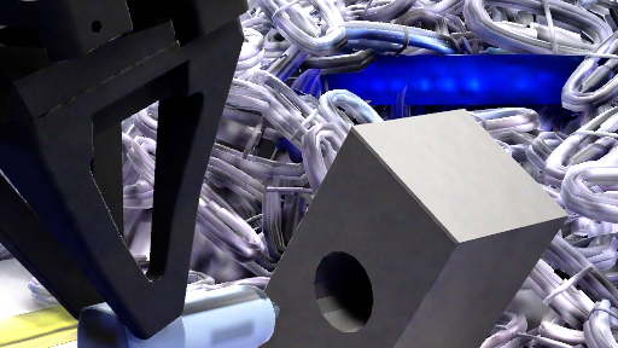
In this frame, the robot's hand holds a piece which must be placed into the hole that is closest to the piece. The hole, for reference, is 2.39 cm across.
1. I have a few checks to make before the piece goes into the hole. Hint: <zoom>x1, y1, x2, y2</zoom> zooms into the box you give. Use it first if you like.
<zoom>120, 8, 460, 348</zoom>
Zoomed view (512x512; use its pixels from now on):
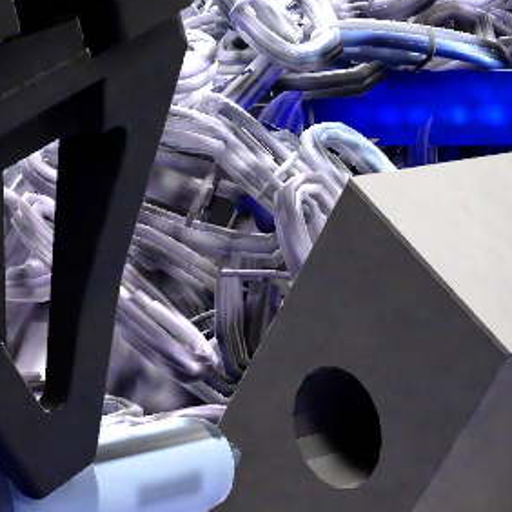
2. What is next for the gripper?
It's lined up and straight, so guide it straight in.
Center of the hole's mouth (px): (336, 427)
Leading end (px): (237, 453)
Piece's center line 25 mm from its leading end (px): (135, 479)
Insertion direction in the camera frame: [0.72, -0.13, 0.69]
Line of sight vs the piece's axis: 48.1 degrees
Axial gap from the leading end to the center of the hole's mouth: 26 mm
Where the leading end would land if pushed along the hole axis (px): (334, 428)
